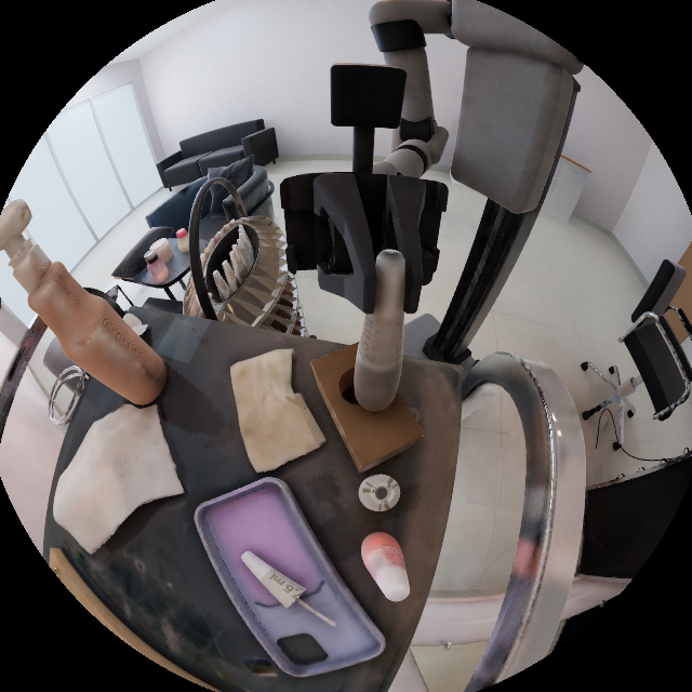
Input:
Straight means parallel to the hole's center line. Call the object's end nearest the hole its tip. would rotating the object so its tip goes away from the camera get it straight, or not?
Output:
yes

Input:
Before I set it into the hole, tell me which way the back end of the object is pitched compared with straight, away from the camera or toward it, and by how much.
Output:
Away from the camera by 7°

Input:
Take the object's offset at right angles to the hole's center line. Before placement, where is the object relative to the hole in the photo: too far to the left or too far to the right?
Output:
It's too far to the right.

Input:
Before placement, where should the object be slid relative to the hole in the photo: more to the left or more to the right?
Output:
It should be slid more to the left.

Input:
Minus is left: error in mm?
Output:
9.1 mm

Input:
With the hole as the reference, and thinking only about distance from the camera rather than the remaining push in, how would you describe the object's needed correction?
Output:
Further from the camera

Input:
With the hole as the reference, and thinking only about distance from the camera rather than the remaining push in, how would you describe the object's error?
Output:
Closer to the camera than the target

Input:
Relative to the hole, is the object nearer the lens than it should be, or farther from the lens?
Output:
Nearer
